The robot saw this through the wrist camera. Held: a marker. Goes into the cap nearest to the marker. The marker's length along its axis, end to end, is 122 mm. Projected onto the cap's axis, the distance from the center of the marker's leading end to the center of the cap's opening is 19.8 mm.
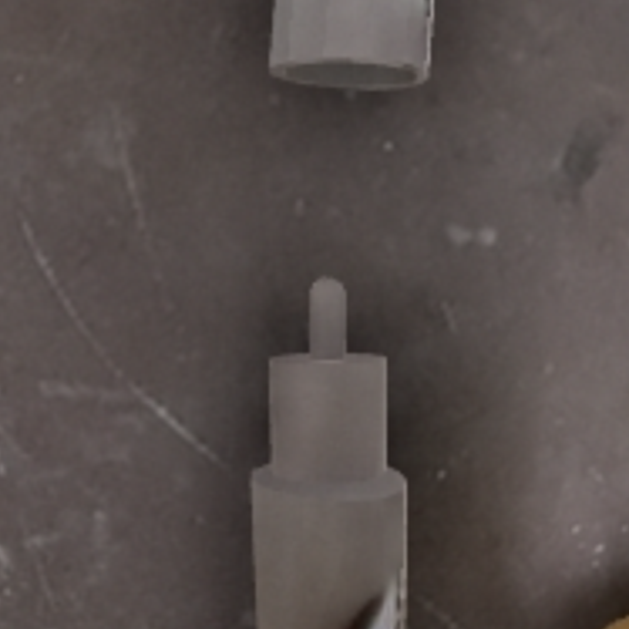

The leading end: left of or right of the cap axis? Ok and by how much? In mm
Left, 0.4 mm

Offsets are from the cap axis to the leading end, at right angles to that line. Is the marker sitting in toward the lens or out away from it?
in

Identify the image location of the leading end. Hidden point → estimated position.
(327, 277)

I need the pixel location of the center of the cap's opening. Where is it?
(348, 74)

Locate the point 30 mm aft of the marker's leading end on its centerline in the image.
(330, 583)

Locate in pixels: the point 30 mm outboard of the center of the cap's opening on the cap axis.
(322, 378)

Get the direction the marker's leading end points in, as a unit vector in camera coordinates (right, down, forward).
[-0.01, -0.97, -0.25]

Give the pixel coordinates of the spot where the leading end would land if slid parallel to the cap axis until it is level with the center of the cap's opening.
(345, 67)
